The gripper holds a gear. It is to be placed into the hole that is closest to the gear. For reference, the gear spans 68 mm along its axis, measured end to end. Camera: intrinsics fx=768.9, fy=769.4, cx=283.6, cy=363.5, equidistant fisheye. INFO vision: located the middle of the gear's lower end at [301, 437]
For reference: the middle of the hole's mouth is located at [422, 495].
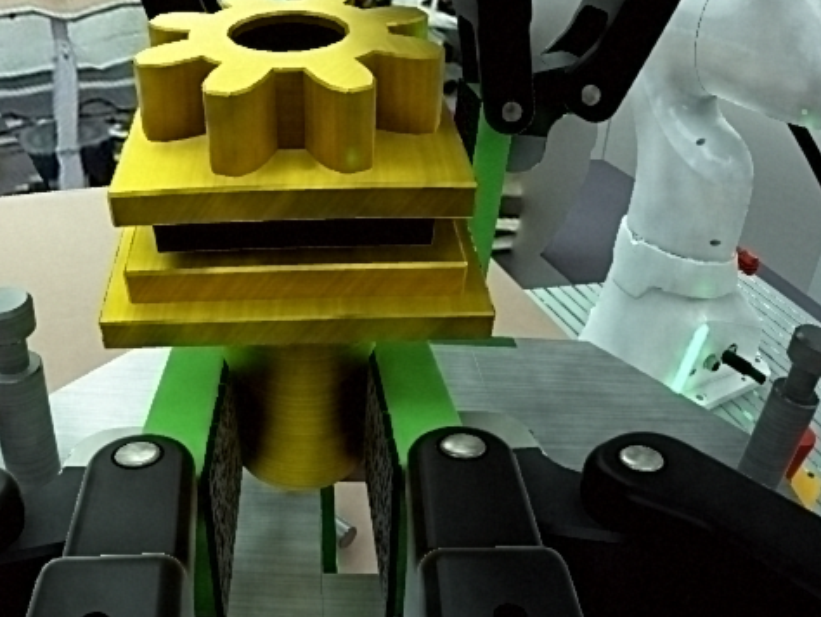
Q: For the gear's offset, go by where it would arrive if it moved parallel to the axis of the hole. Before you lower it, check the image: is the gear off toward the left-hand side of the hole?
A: Yes
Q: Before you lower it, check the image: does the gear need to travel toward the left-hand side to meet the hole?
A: No
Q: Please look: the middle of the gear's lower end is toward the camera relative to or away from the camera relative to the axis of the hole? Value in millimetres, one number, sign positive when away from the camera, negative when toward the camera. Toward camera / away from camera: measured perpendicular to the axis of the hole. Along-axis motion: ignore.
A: -4
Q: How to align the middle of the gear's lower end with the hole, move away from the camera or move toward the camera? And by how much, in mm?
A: 4 mm away
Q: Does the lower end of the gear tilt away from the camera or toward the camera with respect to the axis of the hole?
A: away
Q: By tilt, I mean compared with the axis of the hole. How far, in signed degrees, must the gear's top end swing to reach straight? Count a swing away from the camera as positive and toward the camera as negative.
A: +12°
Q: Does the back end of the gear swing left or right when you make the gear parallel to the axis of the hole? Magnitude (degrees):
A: 2 degrees right
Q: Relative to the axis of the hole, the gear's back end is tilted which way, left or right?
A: left
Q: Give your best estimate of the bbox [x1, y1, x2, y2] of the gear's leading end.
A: [234, 387, 368, 491]
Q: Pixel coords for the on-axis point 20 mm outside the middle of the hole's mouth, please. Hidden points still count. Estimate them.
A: [439, 405]
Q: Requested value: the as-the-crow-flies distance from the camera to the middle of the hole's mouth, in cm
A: 13.8 cm
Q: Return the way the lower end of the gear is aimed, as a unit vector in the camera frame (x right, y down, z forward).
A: [0.04, 0.70, 0.71]
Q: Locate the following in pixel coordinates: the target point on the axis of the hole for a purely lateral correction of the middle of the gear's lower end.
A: [433, 437]
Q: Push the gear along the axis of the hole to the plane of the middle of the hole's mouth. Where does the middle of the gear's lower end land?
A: [297, 495]
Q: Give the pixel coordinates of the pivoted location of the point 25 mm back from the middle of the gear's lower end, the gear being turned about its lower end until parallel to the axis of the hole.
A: [309, 303]
